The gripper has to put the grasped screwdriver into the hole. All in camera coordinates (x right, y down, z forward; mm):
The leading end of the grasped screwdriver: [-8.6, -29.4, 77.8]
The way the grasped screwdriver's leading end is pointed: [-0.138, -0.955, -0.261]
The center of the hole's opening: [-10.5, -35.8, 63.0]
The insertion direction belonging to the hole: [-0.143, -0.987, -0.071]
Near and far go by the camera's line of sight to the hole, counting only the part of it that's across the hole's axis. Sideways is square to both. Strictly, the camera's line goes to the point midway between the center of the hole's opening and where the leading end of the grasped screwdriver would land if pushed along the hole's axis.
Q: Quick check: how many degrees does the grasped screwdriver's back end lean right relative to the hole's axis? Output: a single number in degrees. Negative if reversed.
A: 1

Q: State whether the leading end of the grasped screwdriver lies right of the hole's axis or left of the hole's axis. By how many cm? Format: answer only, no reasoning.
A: right, 0.2 cm

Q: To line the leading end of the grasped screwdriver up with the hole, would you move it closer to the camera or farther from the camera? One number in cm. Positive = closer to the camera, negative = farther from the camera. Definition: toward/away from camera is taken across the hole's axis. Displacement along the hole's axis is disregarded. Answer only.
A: 1.4

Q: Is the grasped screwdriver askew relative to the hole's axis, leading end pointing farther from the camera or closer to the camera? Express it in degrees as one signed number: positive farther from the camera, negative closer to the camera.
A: -11
